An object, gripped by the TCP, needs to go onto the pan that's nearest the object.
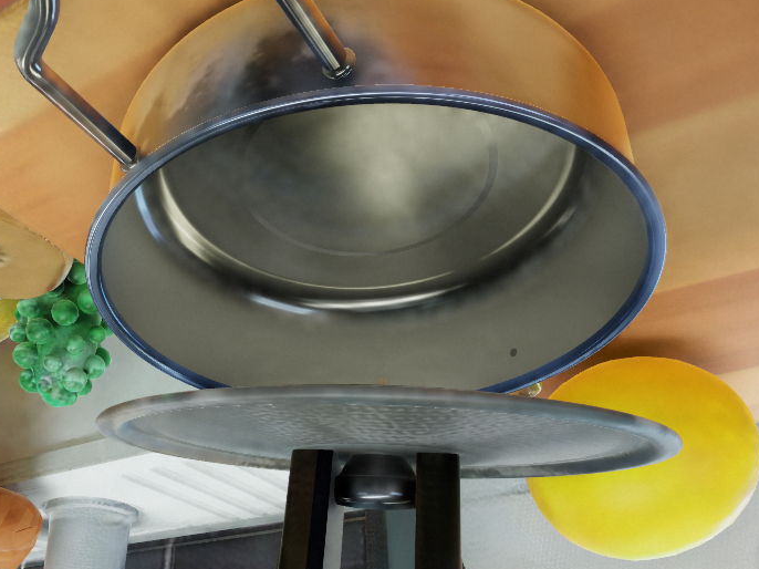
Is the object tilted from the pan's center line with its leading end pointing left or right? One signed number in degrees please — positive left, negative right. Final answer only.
-4
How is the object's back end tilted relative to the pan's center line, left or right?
left
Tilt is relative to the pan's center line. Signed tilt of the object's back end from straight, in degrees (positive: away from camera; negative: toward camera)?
+13°
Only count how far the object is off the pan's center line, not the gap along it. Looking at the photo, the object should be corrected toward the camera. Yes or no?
Yes
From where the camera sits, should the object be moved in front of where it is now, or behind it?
in front
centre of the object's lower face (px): (379, 437)
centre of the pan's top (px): (369, 311)
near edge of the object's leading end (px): (372, 375)
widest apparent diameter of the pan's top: 587 px
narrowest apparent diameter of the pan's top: 324 px
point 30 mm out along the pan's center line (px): (374, 468)
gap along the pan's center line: 20 mm
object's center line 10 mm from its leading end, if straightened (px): (381, 490)
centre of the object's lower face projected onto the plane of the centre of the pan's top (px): (375, 338)
